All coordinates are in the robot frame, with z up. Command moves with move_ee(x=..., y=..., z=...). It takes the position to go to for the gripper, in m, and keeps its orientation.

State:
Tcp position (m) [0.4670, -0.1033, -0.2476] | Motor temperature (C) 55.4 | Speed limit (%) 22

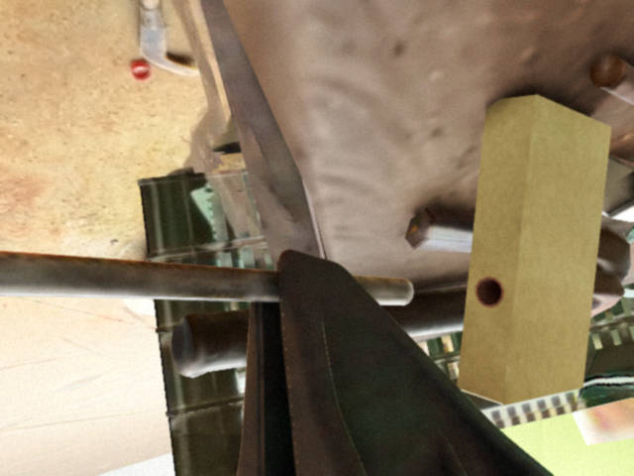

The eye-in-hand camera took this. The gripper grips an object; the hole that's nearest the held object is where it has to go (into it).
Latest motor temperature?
55.4 C
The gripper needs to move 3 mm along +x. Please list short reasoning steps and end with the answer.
Now at [0.4670, -0.1033, -0.2476]
Move by [0.0030, 0.0000, 0.0000]
x: 0.4670 + 0.0030 = 0.4700
y: -0.1033 + 0.0000 = -0.1033
z: -0.2476 + 0.0000 = -0.2476
So: move_ee(x=0.4700, y=-0.1033, z=-0.2476)
